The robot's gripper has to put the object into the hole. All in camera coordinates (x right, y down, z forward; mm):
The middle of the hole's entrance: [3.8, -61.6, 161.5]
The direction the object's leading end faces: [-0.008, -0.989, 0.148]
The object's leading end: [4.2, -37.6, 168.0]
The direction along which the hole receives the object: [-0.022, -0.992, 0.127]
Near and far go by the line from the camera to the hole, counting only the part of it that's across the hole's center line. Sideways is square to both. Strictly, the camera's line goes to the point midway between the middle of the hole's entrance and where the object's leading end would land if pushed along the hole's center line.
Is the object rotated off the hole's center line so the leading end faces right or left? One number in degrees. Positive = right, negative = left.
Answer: +1

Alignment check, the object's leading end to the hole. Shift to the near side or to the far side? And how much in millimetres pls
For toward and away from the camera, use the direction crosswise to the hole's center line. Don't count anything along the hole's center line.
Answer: 9.4 mm to the near side

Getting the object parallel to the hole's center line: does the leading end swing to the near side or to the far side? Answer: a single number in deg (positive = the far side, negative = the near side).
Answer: -1
